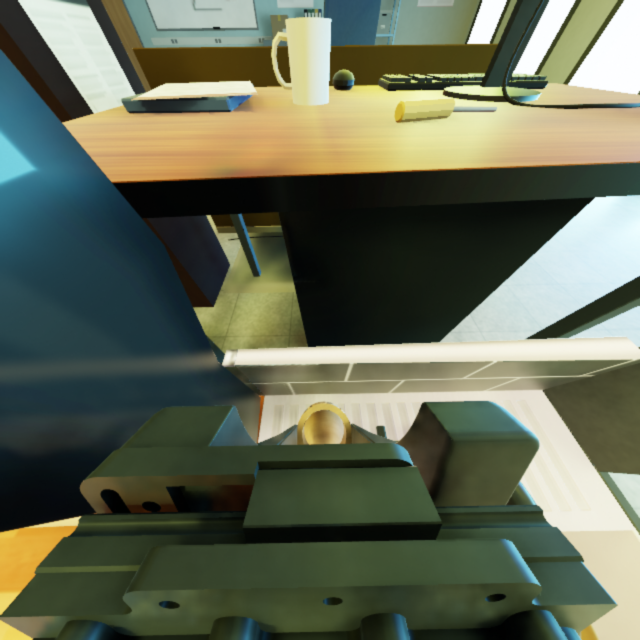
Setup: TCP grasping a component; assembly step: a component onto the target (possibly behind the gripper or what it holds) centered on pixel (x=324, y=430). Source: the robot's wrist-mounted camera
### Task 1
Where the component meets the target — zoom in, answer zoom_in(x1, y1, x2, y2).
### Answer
zoom_in(280, 380, 380, 480)
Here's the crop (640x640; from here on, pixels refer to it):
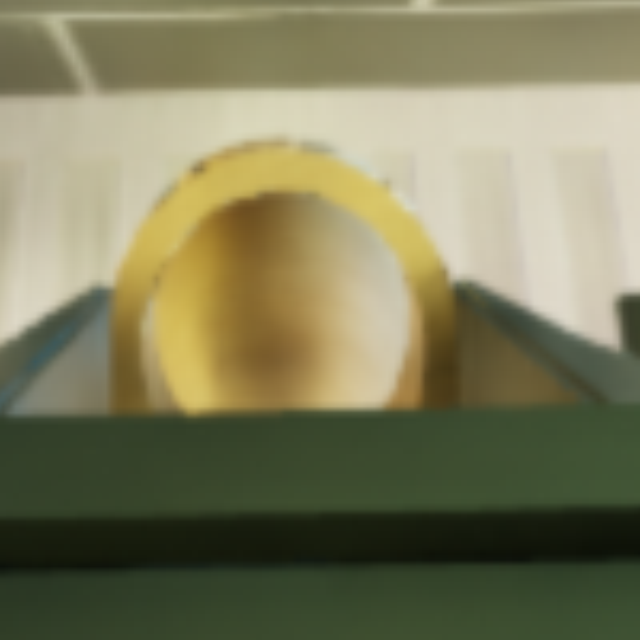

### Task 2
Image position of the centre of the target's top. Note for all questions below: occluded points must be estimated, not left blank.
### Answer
(282, 322)

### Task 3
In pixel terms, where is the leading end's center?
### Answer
(281, 314)

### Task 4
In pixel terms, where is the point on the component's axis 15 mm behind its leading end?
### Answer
(283, 344)

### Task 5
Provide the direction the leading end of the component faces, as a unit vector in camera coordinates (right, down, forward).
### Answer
[0.01, 0.32, 0.95]

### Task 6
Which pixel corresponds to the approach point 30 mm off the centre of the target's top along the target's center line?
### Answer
(285, 299)

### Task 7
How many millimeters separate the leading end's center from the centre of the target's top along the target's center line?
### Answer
Unclear when looking along the axis: roughly 12 to 32 mm. A look from the side would help.

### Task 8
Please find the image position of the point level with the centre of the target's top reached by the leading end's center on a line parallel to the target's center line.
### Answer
(280, 325)

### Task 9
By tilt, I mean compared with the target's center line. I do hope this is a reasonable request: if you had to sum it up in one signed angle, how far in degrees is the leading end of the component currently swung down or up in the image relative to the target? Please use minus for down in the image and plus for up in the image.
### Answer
+16°

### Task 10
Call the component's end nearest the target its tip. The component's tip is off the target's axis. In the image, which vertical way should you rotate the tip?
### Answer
Down

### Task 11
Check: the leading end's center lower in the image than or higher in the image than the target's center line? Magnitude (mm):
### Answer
Lower, 0.3 mm
